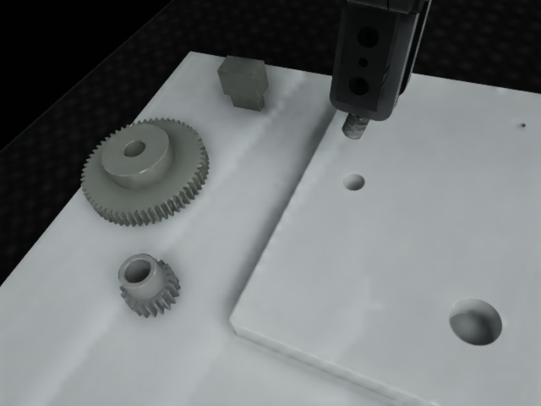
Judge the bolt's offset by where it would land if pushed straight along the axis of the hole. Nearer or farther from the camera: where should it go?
nearer

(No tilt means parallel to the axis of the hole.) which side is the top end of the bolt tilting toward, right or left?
right

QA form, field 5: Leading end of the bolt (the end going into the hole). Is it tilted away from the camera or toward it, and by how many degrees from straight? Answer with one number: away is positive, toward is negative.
-7.1°

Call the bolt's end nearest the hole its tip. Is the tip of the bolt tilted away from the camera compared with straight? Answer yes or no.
no
